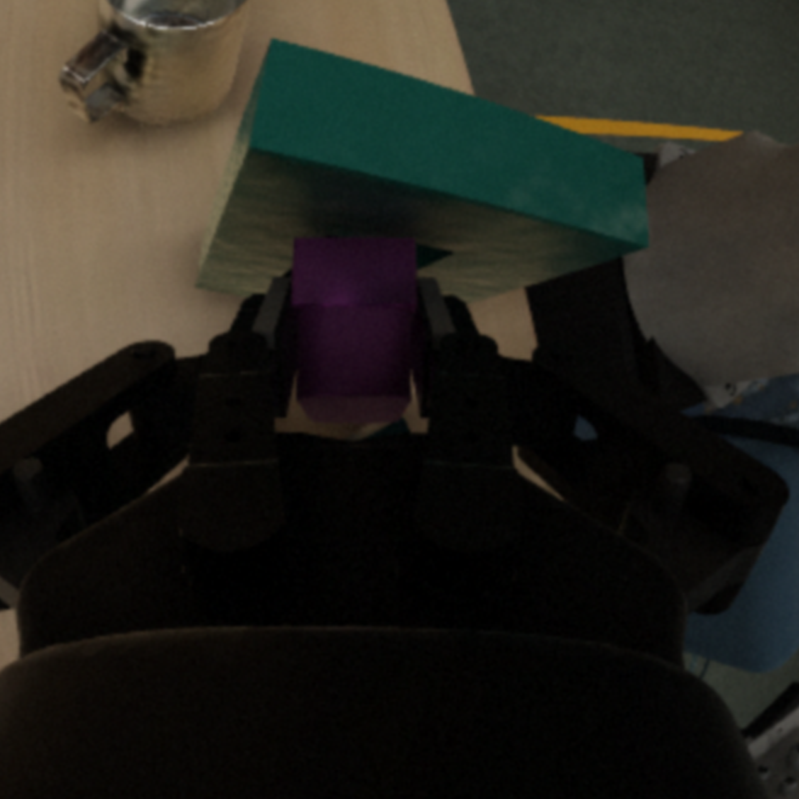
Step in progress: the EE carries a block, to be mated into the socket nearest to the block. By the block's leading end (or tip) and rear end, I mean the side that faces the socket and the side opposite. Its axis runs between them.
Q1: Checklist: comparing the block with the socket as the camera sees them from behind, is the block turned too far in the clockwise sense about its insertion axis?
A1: No
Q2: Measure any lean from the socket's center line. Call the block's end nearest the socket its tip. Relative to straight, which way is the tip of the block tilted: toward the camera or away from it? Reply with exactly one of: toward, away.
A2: away
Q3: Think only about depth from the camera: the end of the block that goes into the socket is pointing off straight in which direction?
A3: Away from the camera
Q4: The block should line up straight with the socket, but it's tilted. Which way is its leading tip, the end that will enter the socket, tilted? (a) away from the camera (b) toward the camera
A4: a
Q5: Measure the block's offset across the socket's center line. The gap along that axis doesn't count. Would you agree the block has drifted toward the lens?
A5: Yes
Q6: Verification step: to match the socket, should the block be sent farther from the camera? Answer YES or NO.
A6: YES
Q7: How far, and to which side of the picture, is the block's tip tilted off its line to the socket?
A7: 5° to the left
